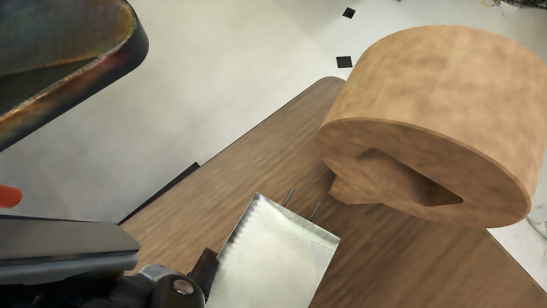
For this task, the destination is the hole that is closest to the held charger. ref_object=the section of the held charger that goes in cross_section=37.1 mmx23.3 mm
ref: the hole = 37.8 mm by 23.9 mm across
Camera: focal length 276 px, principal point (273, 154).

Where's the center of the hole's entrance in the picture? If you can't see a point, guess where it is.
(401, 179)

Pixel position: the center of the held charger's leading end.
(306, 195)

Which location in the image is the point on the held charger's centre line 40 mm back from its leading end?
(257, 285)

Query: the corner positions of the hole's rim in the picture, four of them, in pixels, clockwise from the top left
(347, 162), (373, 145), (469, 202), (424, 207)

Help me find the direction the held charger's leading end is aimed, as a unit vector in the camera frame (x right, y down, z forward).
[0.50, -0.84, 0.21]

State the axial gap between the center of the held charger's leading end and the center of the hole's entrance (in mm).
21.1 mm

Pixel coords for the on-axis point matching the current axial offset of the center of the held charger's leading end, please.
(380, 229)

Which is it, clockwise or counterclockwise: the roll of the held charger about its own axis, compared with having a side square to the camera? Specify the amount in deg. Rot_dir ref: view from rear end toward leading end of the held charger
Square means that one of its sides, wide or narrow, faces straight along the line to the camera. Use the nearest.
Clockwise, 7°

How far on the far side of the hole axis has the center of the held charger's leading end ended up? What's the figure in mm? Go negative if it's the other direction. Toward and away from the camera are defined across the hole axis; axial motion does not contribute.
6.8

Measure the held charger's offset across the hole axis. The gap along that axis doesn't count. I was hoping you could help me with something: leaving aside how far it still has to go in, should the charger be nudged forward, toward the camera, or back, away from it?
forward

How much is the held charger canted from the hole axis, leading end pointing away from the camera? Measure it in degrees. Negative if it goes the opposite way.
-4

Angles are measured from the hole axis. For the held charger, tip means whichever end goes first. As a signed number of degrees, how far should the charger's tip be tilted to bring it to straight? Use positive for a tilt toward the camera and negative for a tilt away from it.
-4°
